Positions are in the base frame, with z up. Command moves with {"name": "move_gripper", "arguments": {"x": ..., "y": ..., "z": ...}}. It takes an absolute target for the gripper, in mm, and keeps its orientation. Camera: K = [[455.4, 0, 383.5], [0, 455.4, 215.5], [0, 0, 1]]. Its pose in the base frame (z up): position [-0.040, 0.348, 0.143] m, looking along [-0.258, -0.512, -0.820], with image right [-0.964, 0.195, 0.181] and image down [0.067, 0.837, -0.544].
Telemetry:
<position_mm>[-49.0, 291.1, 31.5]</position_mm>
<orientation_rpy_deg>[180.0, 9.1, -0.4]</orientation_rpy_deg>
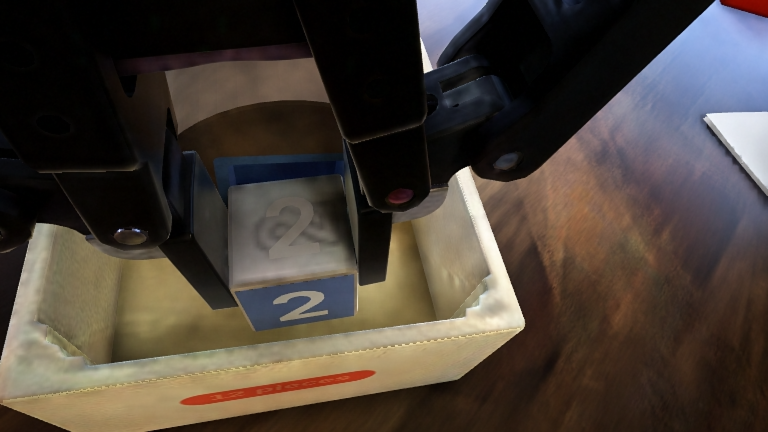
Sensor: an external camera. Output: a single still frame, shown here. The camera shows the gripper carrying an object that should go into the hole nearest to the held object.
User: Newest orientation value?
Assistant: [180.0, 9.1, -0.4]

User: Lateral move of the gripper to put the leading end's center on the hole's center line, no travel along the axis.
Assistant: {"name": "move_gripper", "arguments": {"x": -49.1, "y": 291.1, "z": 33.9}}

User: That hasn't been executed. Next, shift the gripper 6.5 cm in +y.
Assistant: {"name": "move_gripper", "arguments": {"x": -49.0, "y": 356.1, "z": 31.5}}
